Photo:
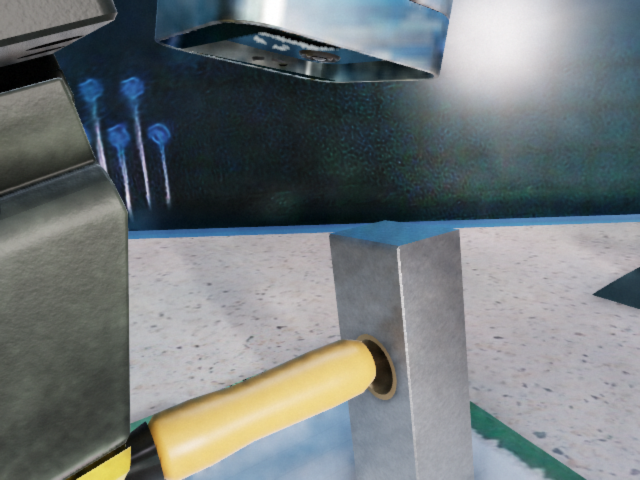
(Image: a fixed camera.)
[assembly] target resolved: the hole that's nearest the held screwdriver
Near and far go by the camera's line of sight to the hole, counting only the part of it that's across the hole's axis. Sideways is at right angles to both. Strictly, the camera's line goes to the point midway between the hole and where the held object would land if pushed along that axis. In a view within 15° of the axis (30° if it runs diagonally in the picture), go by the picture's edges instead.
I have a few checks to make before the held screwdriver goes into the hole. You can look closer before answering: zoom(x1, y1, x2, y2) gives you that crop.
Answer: zoom(180, 190, 470, 480)
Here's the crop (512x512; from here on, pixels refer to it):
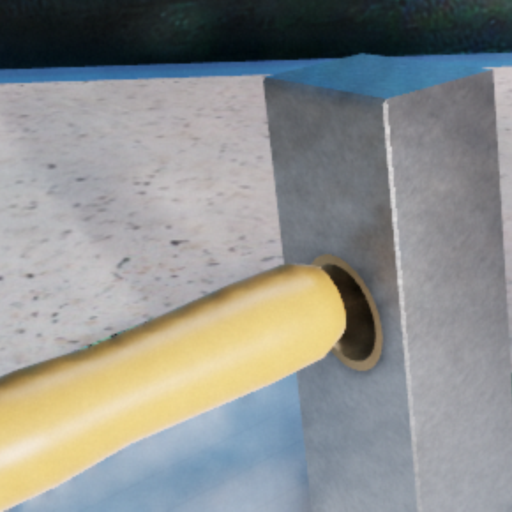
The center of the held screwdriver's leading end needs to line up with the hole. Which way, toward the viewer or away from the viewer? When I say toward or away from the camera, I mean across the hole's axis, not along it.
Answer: Away
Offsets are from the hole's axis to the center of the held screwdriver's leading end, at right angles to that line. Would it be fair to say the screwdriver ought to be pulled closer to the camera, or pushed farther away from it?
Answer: pushed
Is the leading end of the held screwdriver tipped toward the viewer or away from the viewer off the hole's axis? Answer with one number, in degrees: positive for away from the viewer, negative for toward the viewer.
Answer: -3
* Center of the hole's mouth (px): (342, 312)
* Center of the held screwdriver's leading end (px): (328, 299)
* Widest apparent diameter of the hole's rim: 103 px
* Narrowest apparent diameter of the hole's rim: 53 px
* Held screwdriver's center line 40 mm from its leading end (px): (74, 410)
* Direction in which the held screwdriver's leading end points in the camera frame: [0.85, -0.24, 0.47]
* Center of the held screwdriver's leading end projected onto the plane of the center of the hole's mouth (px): (355, 287)
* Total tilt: 3°
